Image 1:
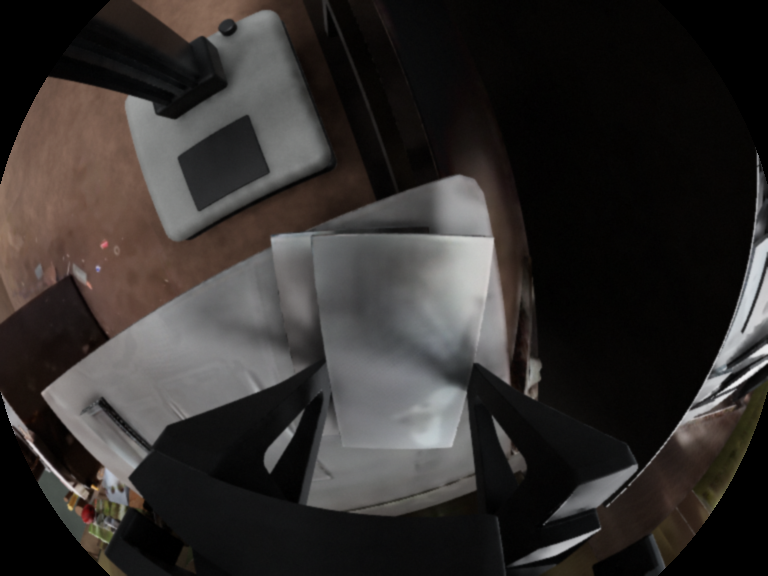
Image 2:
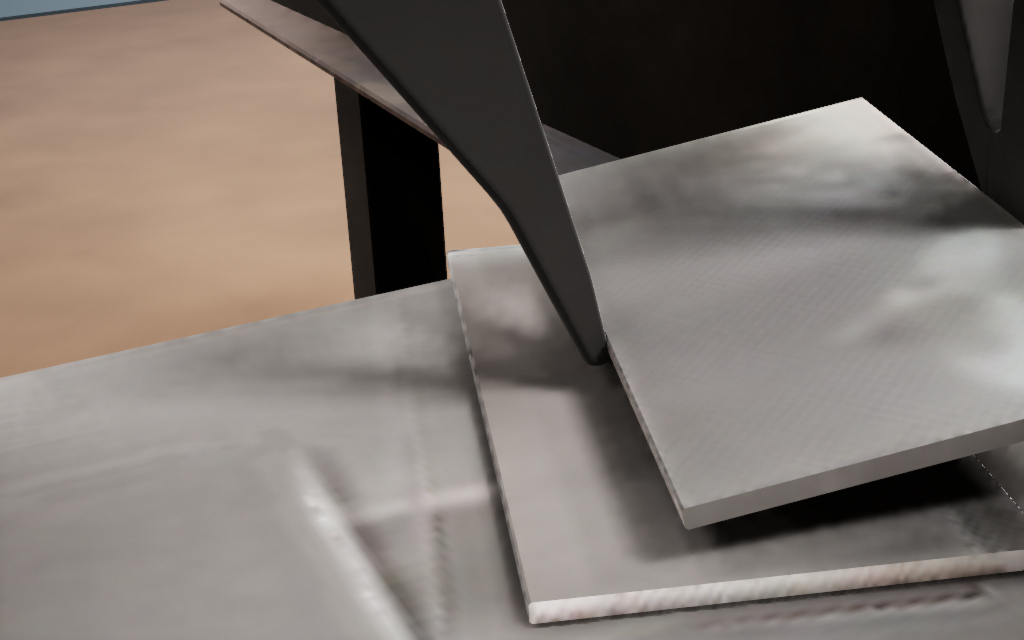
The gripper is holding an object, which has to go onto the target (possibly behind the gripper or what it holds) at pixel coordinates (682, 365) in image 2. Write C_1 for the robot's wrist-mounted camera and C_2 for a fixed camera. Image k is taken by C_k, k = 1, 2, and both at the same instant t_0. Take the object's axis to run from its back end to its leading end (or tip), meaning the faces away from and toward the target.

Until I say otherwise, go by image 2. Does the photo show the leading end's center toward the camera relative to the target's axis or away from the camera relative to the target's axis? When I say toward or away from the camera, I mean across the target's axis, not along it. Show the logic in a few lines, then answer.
Image 2: leading end at [796, 270], target at [682, 365]
Image 1: leading end at [400, 370], target at [357, 356]
Let g be the gap along the axis, d the offset away from image 2's camera, and s the offset to the right in image 2
s ≈ 16.3 mm
In image 2 it looks 13.8 mm out along the axis: 0.91 g + 0.42 d - 0.02 s = 13.8
In image 1 it looks 7.7 mm out along the axis: 0.6 g - 0.76 d + 0.23 s = 7.7
Solving: g = 13.1 mm, d = 5.2 mm
Answer: Away
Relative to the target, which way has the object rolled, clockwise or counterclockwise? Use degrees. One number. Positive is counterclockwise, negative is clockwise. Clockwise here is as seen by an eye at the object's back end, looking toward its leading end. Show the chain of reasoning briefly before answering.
Across its leading end, its midline runs from [595, 322] to [997, 218]
Matched to the target, that would run from [595, 322] to [997, 218]
So it's rolled about 0°
Answer: 0
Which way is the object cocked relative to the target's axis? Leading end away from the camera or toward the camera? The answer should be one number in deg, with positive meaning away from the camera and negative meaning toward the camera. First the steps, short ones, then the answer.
If it were straight, the object would be seen about 69° from end-on
It's seen about 65° from end-on
Its back end leans 69 - 65 = 4° toward the camera, so its leading end points away from the camera
Answer: 4
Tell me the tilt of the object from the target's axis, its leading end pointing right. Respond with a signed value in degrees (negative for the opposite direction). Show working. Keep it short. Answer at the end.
Leading end at [796, 270]
10 mm back along its center line: [787, 207]
If it were straight, that would be at [798, 204]
The difference has a component of 12.0 px left
At about 7.15 px/mm, that's 12.0 / 7.15 = 1.7 mm
Its back end leans asin(1.7 / 10) = 10° that way, so its leading end points right
Answer: 10
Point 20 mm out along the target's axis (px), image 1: [360, 386]
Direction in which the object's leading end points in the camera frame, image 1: [0.03, -0.41, 0.91]
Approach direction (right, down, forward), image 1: [-0.15, -0.38, 0.91]
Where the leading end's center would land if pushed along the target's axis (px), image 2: [794, 352]
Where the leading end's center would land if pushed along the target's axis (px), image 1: [394, 352]
